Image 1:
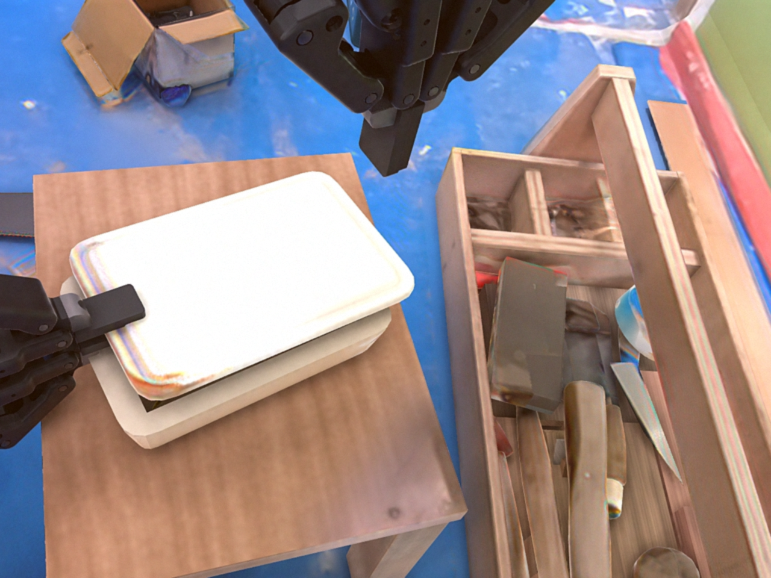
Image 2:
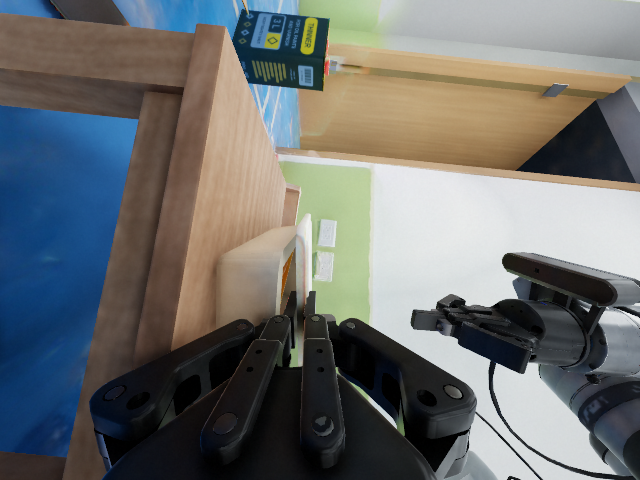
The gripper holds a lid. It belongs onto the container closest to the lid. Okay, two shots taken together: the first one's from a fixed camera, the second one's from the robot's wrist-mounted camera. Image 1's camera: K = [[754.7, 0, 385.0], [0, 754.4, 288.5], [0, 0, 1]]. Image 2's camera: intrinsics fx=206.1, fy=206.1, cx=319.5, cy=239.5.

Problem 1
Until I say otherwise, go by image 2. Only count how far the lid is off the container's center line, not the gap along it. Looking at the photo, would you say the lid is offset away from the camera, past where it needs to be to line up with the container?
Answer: Yes
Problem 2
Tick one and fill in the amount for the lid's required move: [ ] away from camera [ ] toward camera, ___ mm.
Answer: Toward camera, 10 mm
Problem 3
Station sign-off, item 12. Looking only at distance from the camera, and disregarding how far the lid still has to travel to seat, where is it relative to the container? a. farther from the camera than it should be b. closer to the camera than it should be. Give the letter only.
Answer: a
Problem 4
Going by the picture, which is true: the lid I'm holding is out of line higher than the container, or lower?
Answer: higher
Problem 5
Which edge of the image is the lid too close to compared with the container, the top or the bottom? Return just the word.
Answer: top
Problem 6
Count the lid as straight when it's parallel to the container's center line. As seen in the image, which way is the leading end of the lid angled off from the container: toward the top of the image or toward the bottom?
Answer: bottom
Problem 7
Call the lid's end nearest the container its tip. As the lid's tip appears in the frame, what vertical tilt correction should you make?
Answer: Tip tilted up
